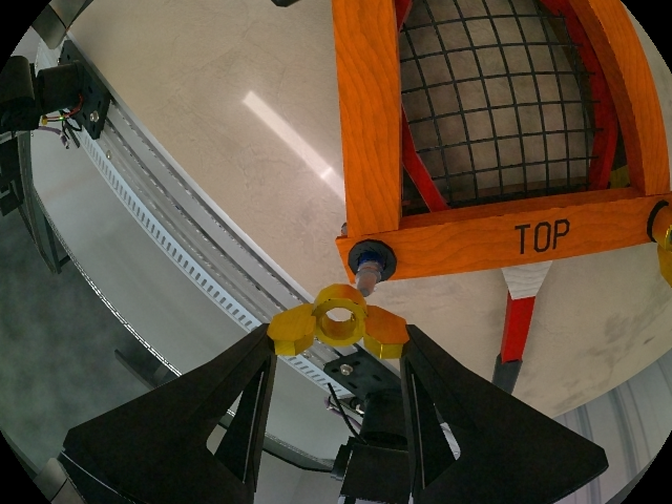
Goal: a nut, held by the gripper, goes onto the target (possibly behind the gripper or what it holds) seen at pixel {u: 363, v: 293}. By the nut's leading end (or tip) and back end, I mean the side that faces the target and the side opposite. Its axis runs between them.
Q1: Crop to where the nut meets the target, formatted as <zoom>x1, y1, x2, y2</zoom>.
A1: <zoom>290, 260, 400, 370</zoom>
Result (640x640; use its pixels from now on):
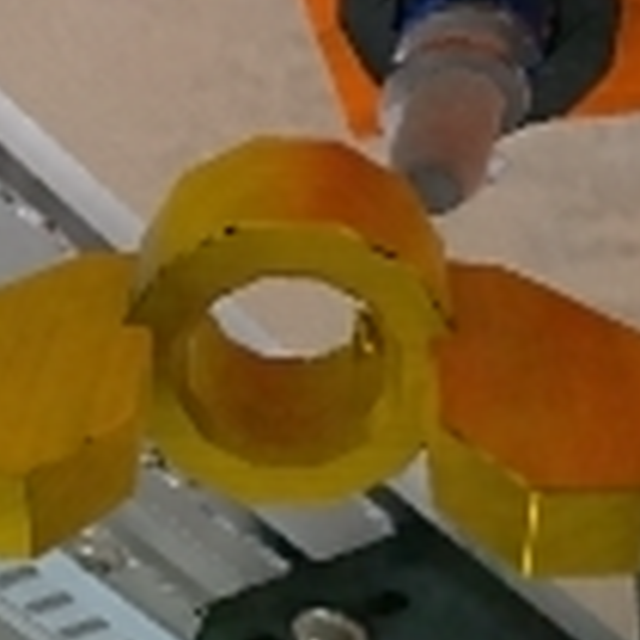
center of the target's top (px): (429, 192)
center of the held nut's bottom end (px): (292, 272)
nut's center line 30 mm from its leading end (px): (280, 523)
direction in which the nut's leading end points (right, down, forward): [0.04, -0.28, 0.96]
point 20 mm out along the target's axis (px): (374, 380)
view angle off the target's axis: 42 degrees
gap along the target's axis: 0.011 m
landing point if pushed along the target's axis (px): (326, 182)
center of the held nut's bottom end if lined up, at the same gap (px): (402, 285)
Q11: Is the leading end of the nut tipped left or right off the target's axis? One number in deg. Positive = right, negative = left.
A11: -9
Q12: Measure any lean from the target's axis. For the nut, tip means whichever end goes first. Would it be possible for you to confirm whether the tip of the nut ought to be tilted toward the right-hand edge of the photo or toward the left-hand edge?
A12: It ought to be tilted toward the right-hand edge.
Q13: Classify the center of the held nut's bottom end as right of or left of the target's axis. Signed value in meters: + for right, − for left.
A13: -0.008
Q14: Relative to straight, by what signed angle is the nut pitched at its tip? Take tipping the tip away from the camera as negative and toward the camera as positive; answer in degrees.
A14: -18°
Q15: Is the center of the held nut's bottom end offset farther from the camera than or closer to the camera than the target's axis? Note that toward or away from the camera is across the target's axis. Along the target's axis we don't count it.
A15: farther
